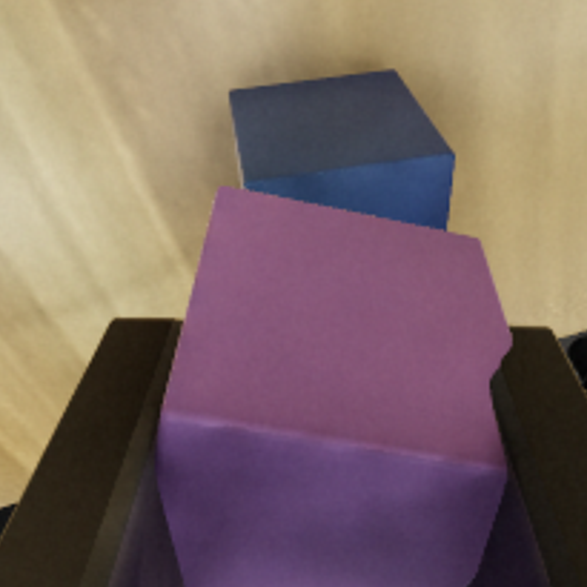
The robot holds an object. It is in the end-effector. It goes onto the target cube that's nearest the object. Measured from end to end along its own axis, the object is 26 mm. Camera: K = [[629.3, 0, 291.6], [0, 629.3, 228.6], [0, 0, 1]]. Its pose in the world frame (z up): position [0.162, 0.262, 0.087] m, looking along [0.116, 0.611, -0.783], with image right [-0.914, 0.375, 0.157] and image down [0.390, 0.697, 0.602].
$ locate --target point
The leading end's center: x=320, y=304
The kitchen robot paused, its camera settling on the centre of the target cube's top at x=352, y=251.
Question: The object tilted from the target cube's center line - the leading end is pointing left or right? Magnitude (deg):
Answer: Right, 11 deg
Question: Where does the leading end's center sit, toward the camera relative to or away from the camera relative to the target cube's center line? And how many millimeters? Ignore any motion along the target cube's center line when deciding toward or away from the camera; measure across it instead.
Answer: Toward, 6.8 mm
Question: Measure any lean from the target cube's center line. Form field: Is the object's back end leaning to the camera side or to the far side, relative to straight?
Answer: The back end leans 4° to the camera side.
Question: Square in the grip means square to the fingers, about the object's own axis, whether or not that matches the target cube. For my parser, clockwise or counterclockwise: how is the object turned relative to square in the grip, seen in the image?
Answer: clockwise
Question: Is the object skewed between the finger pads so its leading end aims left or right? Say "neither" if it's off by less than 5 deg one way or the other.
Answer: neither
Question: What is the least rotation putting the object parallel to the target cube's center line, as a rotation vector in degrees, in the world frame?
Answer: [-5, -10, 0]
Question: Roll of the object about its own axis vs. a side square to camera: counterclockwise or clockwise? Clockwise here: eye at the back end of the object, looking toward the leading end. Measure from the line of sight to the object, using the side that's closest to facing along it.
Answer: Clockwise
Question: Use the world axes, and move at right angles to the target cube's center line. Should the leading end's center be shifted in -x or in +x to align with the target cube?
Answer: -x
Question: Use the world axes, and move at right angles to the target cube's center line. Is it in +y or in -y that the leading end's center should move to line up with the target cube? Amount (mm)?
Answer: +y, 7.4 mm
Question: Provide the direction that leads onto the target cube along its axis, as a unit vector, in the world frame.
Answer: [0.00, 0.00, -1.00]
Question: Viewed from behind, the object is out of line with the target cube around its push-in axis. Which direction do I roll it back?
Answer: Counterclockwise
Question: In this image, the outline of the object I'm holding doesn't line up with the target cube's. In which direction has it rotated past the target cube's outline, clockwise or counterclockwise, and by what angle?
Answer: Clockwise, 16°.
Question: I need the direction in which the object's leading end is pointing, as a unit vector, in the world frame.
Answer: [-0.18, 0.08, -0.98]
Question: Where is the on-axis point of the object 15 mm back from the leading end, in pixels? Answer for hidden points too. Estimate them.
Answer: x=319, y=426
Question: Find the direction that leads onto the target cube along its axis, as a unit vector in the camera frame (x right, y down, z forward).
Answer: [-0.16, -0.60, 0.78]
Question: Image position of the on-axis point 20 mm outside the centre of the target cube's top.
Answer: x=397, y=372
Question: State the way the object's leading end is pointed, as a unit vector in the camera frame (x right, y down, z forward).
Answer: [0.04, -0.60, 0.80]
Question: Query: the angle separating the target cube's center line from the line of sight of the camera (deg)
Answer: 42 deg
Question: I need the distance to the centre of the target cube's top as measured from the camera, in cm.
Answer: 8.2 cm
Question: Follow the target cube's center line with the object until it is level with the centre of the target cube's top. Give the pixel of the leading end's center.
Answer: x=298, y=225
